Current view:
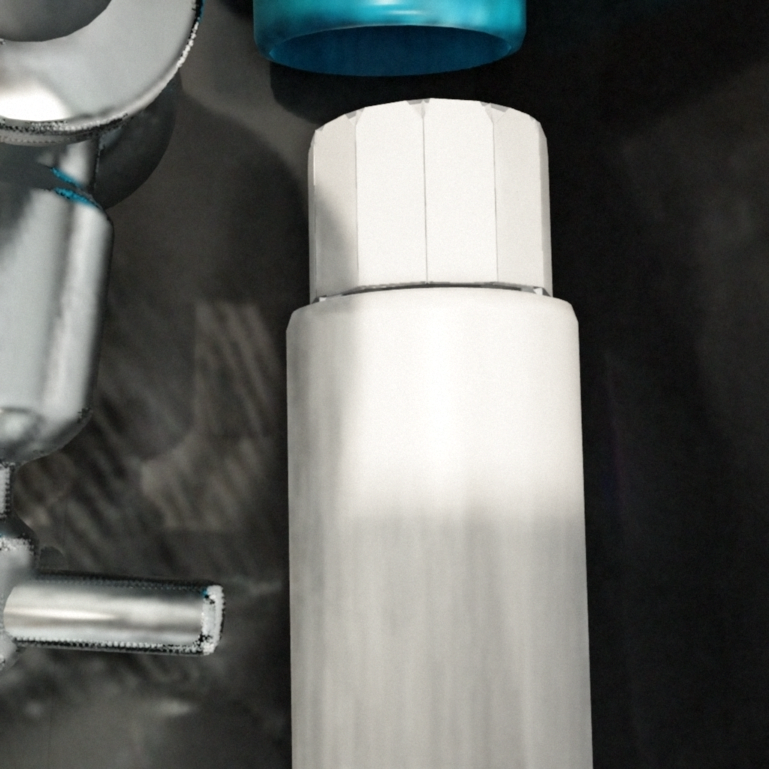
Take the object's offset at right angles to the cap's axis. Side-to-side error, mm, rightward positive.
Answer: 5 mm
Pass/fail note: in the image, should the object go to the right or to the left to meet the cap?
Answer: To the left
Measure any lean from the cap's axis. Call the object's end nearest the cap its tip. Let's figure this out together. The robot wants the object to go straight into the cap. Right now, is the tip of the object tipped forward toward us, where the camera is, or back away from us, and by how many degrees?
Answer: Back away from us, 15 degrees.
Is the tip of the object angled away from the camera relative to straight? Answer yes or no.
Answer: yes
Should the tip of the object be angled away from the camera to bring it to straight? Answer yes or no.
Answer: no
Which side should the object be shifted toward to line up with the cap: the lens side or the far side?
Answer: the far side
